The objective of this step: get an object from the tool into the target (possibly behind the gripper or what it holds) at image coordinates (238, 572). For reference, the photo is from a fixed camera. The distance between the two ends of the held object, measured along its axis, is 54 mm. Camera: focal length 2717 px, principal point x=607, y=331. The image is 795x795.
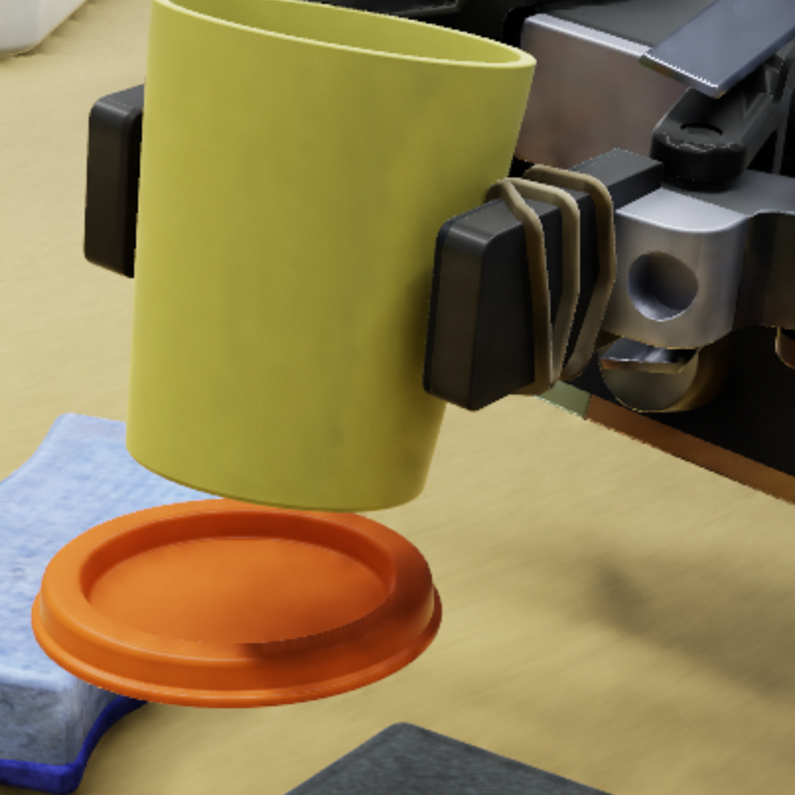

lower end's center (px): x=275, y=468
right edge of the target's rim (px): x=394, y=571
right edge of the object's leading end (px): x=424, y=488
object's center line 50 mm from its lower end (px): x=340, y=58
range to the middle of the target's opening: 35.1 cm
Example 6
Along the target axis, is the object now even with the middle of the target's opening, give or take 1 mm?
no
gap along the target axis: 20.5 mm
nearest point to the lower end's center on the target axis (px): x=238, y=423
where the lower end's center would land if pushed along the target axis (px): x=273, y=621
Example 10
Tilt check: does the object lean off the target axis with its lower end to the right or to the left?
left
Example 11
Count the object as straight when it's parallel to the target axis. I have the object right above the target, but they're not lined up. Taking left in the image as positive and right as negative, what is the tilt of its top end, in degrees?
-8°
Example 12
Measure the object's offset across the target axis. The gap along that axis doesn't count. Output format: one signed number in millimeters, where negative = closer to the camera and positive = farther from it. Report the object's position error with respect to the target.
-14.0
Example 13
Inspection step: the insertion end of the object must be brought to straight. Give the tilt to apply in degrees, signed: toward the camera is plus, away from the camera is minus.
-8°
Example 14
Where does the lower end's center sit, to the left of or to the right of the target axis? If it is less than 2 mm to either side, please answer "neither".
right
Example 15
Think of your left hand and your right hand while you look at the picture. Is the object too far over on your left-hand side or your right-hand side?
It's too far over on the right-hand side.
